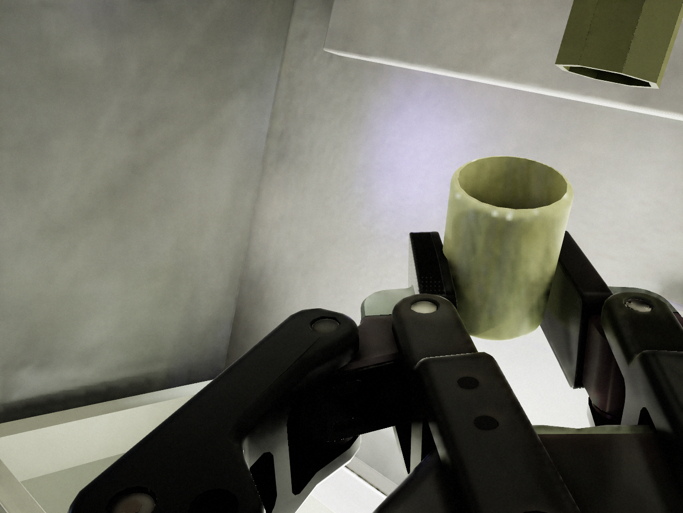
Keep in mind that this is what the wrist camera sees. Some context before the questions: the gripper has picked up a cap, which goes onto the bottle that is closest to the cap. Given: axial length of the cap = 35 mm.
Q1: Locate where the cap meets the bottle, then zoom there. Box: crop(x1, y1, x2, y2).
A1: crop(273, 0, 683, 410)
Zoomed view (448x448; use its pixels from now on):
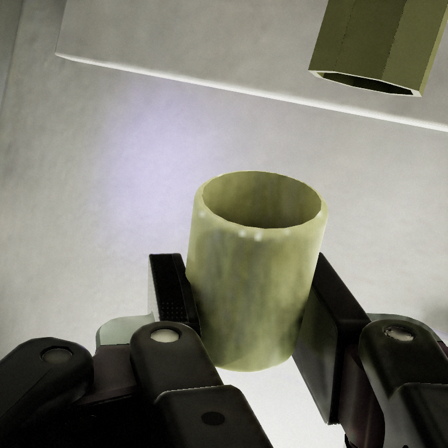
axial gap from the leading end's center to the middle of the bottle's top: 24 mm
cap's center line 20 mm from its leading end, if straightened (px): x=231, y=297

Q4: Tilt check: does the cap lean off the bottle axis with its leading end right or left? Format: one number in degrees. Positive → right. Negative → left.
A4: -6
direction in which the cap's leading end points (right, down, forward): [-0.02, -0.81, -0.59]
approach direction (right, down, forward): [0.23, -0.95, -0.22]
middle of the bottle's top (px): x=364, y=83

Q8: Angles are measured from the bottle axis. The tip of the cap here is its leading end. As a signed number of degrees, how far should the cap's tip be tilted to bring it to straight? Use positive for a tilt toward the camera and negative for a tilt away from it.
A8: -26°
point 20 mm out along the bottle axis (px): x=330, y=190
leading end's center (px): x=261, y=197
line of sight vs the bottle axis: 84°
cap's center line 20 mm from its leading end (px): x=248, y=283
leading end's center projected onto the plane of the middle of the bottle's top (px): x=299, y=67
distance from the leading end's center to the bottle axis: 12 mm
